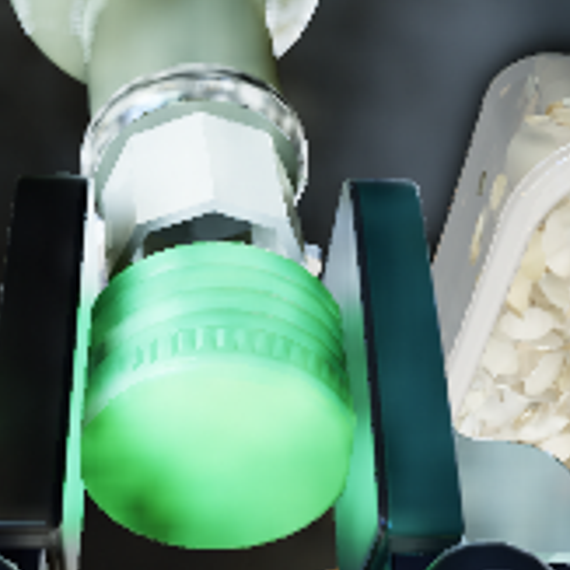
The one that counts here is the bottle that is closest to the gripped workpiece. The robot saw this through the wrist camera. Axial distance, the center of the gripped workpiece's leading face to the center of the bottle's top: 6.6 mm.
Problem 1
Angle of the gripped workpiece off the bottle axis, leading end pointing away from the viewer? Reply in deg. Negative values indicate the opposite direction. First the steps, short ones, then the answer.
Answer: If it were straight, the gripped workpiece would be seen about 48° from end-on
It's seen about 41° from end-on
Its tail end leans 48 - 41 = 7° toward the viewer, so its leading end points away from the viewer
Answer: 7
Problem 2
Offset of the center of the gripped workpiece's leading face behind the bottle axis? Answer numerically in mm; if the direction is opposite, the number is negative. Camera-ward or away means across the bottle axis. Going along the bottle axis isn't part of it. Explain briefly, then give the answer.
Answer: Leading end at (213, 338), bottle at (208, 277)
Gap along the axis ≈ 6.6 mm
Pushed straight on, it lands at (207, 290)
Its miss has a component of 12.8 px away from the viewer
Scale that way ≈ 6.97 px/mm
Offset = 12.8 / 6.97 = 1.8 mm
Answer: 1.8
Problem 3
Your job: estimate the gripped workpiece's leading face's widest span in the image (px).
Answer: 259 px
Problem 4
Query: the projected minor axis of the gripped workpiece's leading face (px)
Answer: 195 px
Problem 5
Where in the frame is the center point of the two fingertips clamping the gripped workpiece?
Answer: (215, 247)
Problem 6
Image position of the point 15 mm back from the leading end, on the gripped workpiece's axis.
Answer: (217, 450)
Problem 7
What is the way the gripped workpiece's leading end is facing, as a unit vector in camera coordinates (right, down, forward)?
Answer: [0.04, -0.65, 0.76]
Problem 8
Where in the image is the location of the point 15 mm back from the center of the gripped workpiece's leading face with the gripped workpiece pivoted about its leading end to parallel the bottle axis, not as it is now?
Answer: (228, 462)
